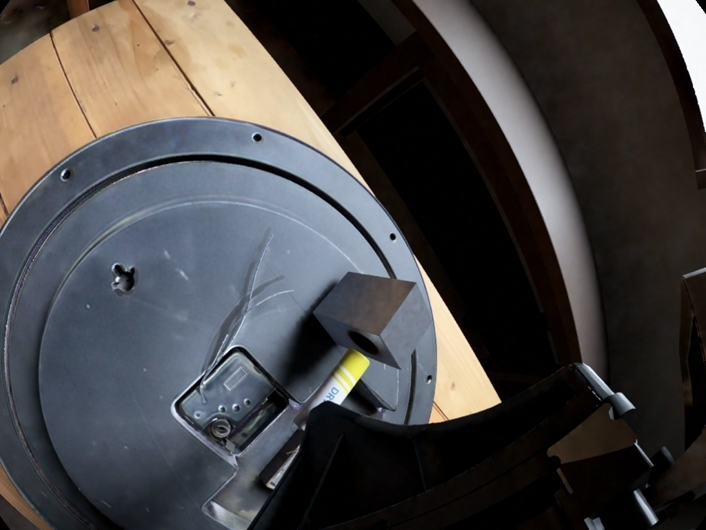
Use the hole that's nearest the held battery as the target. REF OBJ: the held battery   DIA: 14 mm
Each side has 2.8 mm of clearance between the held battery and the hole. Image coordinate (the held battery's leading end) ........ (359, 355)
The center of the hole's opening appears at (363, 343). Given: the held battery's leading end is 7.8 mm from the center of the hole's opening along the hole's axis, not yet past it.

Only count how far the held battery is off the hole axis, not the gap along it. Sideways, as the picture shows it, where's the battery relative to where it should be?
Too far right
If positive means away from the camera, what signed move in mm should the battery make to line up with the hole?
+3.0 mm
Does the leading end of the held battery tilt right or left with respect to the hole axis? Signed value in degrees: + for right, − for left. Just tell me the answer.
-0.7
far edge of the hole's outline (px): (360, 347)
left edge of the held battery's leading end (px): (349, 347)
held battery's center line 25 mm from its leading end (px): (331, 392)
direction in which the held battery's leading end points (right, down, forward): [0.58, -0.69, 0.43]
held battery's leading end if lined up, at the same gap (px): (355, 354)
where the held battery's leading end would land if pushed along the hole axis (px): (368, 344)
